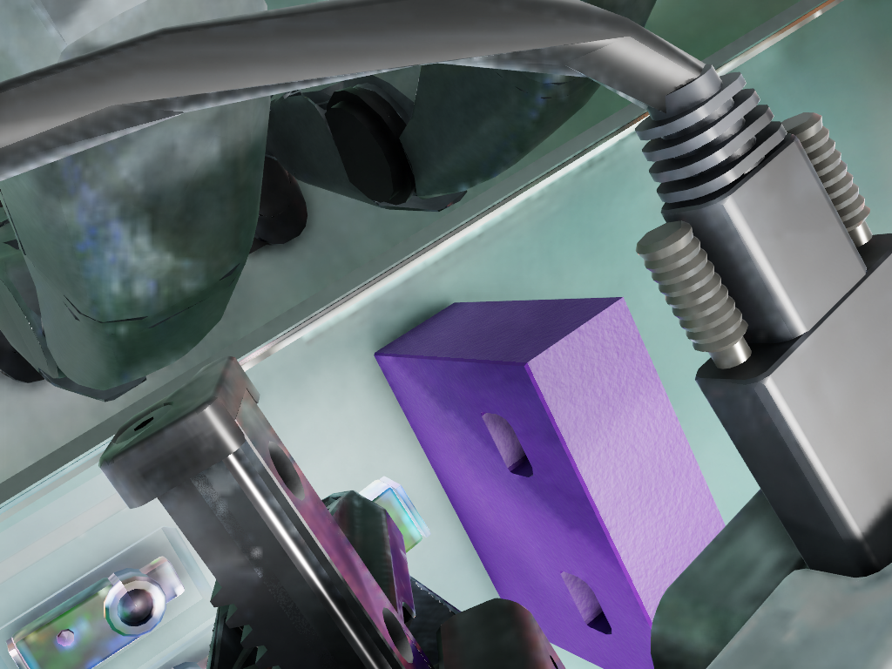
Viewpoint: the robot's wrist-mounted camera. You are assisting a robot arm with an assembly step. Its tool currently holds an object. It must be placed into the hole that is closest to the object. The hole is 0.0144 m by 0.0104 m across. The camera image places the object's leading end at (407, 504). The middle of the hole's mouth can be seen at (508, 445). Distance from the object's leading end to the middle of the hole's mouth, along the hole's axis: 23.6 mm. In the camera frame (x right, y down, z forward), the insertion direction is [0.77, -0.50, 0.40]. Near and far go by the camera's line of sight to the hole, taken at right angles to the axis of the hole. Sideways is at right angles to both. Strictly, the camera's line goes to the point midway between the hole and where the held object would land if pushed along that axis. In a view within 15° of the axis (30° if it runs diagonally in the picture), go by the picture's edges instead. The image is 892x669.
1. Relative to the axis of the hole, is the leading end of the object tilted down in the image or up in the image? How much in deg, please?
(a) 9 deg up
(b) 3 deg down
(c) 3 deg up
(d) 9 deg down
c

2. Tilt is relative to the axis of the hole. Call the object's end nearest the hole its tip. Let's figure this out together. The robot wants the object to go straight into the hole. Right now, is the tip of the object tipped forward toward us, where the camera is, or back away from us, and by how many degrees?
Forward toward us, 5 degrees.

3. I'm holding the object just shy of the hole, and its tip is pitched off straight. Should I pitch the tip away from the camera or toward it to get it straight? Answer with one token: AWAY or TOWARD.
AWAY

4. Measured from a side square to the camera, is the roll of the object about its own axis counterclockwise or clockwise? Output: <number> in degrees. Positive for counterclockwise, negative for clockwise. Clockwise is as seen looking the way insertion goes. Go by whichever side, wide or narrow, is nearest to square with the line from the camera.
-25

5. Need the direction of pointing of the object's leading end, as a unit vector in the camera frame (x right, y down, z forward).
[0.76, -0.56, 0.32]

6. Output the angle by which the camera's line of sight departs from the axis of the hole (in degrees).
67

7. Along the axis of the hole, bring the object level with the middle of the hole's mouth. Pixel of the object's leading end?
(503, 436)

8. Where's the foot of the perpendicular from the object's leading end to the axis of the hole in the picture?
(413, 513)

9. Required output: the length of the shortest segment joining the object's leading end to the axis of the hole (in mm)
2.1
